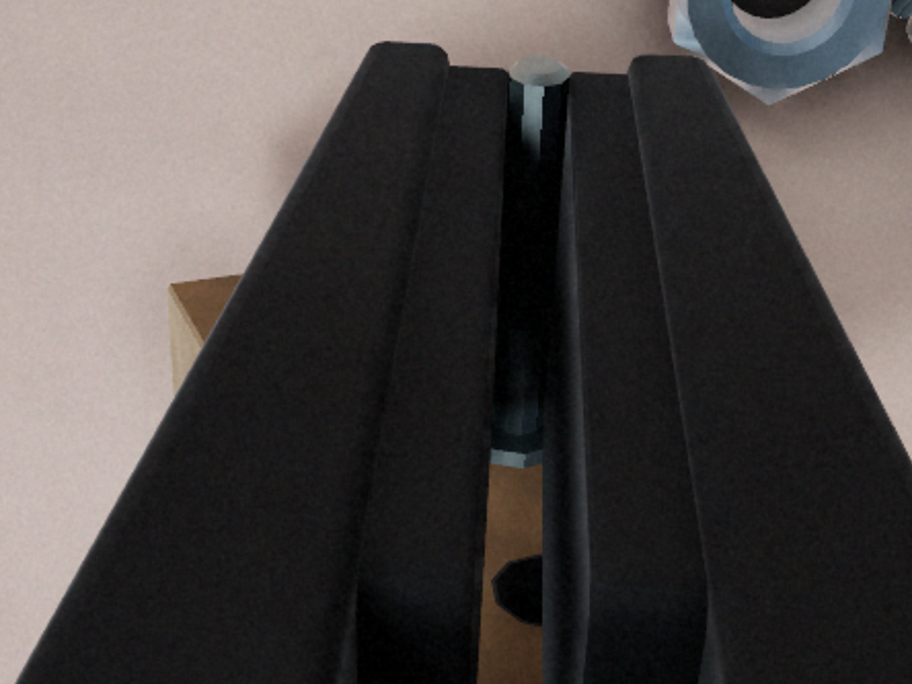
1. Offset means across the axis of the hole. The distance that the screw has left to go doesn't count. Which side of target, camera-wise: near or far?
Near.

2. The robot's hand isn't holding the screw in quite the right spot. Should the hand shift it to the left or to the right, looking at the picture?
It should shift it to the right.

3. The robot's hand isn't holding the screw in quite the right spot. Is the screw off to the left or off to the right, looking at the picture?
It's off to the left.

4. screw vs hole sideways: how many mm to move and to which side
3.0 mm, right

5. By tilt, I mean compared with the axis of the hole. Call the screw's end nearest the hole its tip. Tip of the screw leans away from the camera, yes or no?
Yes
